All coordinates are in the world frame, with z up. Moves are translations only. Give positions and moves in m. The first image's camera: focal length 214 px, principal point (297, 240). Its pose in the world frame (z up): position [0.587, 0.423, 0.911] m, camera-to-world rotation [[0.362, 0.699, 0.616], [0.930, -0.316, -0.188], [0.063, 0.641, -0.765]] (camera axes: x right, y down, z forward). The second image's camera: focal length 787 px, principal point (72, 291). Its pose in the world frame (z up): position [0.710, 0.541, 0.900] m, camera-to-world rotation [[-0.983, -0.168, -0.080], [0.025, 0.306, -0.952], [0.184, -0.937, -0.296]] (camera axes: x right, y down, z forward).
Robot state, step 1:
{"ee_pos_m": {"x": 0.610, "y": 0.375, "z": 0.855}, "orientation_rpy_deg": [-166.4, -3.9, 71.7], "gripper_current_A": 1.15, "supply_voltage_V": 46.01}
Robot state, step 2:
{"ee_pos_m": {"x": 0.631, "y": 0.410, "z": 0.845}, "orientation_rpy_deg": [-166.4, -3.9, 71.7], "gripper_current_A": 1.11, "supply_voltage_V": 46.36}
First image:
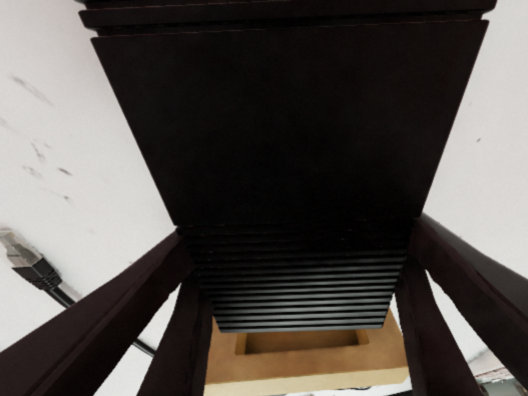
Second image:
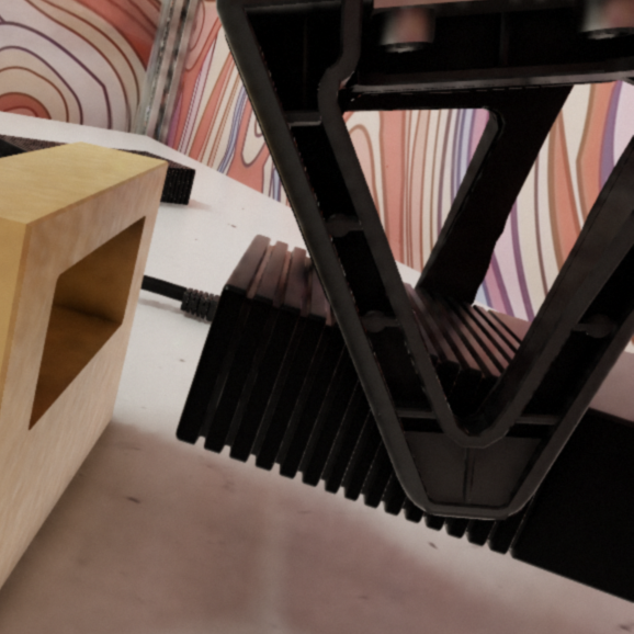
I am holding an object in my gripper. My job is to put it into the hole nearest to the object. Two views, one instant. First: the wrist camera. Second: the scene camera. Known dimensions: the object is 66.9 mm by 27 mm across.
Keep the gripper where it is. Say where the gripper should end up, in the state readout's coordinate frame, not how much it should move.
{"x": 0.631, "y": 0.410, "z": 0.845}
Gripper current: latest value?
1.11 A
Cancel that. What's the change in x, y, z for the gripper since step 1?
{"x": 0.021, "y": 0.035, "z": -0.010}
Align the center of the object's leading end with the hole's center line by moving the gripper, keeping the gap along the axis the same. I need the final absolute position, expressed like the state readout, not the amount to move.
{"x": 0.631, "y": 0.410, "z": 0.841}
